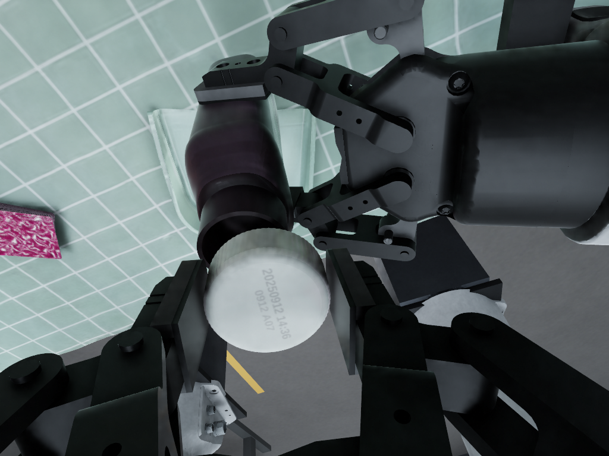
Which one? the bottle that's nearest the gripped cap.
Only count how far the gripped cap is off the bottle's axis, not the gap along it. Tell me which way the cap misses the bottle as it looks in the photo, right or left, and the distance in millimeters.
Right, 8 millimeters
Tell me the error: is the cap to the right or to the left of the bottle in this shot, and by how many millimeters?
To the right, 8 millimeters
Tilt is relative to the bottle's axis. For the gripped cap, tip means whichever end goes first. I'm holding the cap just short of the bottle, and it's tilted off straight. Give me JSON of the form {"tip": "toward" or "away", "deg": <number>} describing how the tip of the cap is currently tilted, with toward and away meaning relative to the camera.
{"tip": "away", "deg": 13}
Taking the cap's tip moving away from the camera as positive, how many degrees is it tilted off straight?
13°
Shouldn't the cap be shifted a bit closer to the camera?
Yes
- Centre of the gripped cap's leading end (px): [267, 279]
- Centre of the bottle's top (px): [244, 248]
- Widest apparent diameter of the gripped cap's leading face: 117 px
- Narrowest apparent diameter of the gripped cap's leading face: 97 px
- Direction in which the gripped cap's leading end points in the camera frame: [-0.11, -0.44, 0.89]
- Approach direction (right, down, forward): [-0.12, -0.63, 0.77]
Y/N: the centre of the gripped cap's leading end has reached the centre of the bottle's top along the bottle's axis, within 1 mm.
No
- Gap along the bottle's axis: 13 mm
